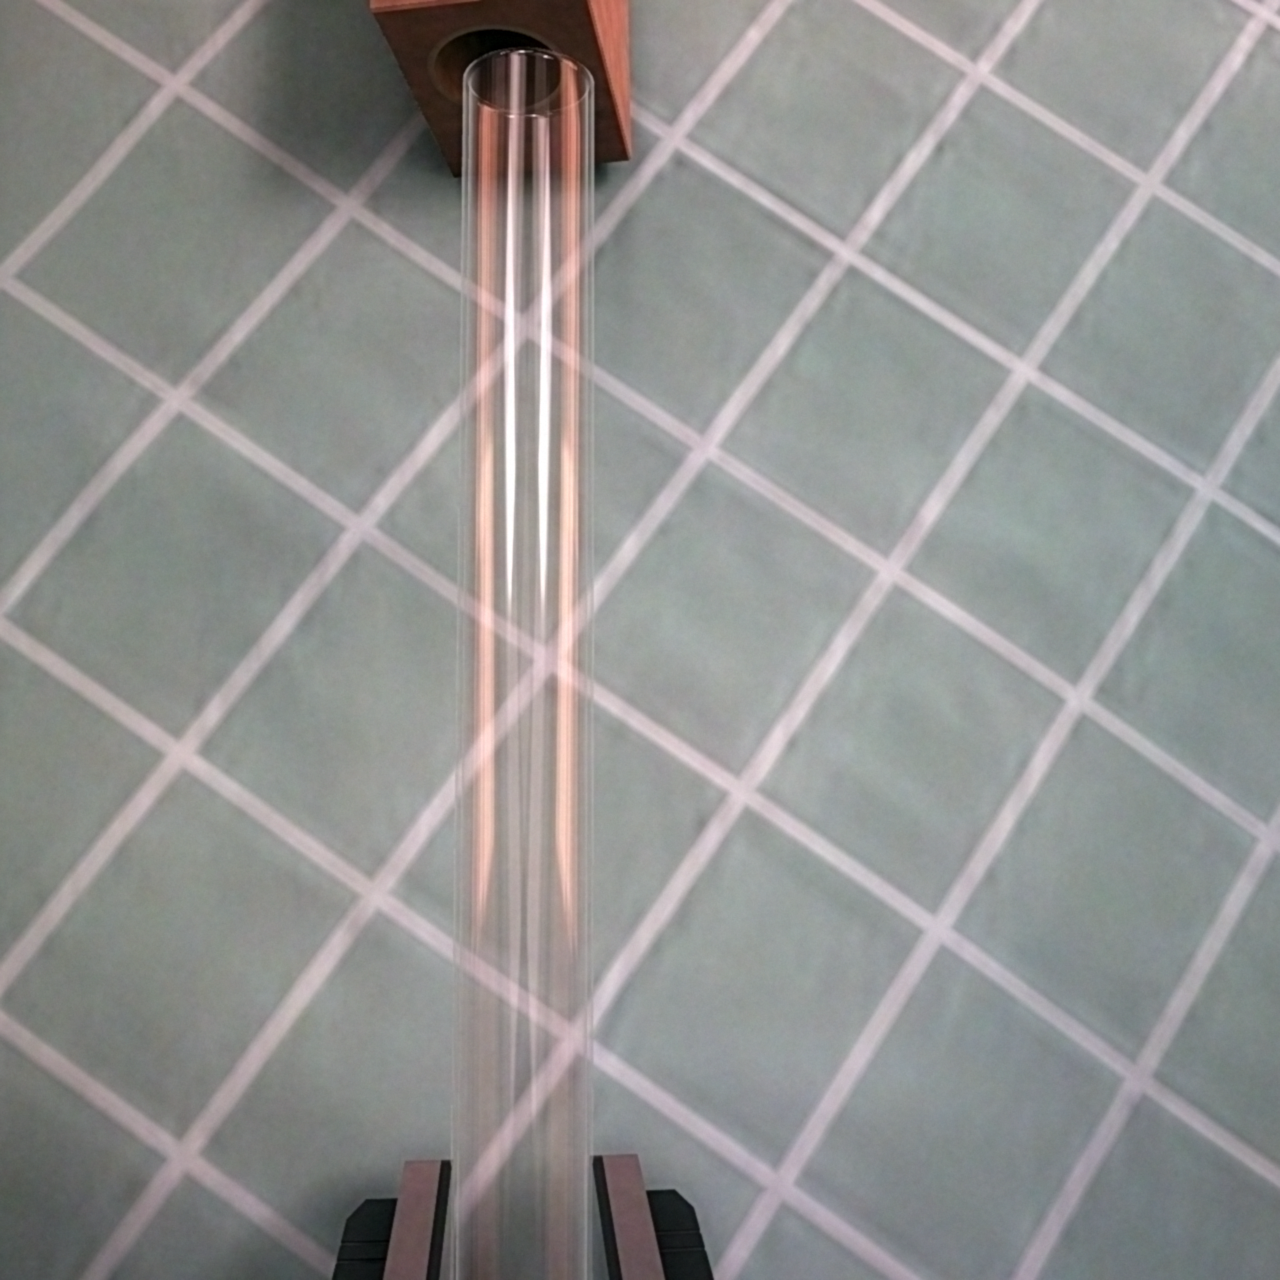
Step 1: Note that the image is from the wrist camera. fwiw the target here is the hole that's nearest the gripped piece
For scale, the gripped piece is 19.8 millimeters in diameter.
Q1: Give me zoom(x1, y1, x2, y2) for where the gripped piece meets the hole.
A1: zoom(160, 0, 920, 760)
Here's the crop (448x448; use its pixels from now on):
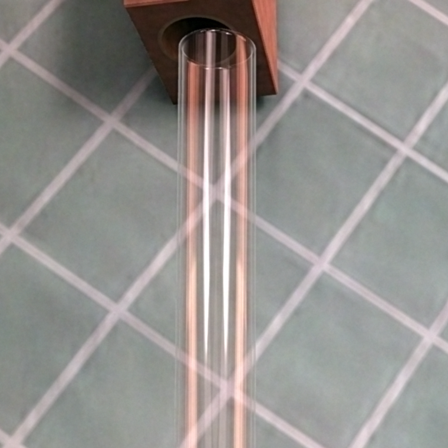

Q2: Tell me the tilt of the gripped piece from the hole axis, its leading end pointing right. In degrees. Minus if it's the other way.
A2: 0.4

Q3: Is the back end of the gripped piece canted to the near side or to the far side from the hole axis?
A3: Far side

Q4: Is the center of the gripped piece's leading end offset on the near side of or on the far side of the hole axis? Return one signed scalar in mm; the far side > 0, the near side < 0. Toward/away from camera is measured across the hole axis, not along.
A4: -12

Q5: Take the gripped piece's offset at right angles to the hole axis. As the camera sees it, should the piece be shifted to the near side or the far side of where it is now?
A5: the far side

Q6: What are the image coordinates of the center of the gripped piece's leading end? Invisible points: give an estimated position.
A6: [217, 47]

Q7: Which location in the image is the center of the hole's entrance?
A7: [199, 42]

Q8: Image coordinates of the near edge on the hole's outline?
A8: [199, 17]

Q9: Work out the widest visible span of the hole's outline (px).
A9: 75 px

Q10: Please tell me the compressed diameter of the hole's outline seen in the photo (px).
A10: 47 px

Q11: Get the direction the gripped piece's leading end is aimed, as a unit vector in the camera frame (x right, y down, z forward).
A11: [0.00, -0.99, 0.11]

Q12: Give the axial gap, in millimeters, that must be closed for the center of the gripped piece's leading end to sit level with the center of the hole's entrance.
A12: 11 mm

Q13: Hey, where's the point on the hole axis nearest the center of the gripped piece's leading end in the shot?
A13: [199, 75]

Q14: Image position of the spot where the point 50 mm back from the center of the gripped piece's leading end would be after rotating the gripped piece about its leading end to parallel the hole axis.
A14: [217, 227]

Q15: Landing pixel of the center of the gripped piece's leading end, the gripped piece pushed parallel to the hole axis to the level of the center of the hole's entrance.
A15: [217, 12]
